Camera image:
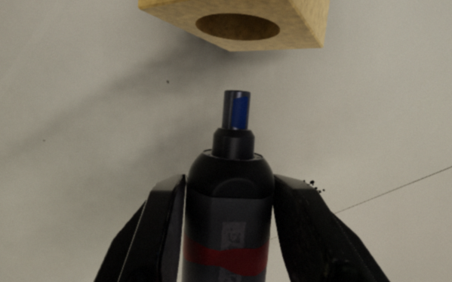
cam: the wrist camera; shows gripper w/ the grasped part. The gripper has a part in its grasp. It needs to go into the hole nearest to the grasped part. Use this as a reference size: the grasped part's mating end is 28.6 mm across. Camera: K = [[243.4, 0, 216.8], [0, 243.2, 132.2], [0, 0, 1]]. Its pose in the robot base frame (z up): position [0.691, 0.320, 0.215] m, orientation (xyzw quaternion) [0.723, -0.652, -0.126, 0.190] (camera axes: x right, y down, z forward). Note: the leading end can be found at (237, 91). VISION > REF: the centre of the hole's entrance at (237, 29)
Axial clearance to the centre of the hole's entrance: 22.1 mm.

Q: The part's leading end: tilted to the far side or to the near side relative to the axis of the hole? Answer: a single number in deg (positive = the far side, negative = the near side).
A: 0

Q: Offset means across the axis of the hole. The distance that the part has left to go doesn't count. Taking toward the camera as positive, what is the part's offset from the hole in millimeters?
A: -2.4 mm

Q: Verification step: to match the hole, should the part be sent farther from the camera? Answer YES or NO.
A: NO

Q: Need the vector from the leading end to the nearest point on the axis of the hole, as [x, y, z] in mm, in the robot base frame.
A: [0.7, 2.7, 1.9]

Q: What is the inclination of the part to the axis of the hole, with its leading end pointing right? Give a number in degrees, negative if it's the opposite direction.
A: -1

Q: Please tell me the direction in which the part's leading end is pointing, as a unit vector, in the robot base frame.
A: [0.95, 0.02, -0.33]

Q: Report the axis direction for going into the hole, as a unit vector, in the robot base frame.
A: [0.95, 0.00, -0.32]

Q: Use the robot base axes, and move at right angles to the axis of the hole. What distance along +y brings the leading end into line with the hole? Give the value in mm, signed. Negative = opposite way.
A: 2.7

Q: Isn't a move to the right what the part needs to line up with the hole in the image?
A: No
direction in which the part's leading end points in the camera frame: [0.07, -0.99, -0.12]
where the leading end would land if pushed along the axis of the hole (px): (243, 31)
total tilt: 1°
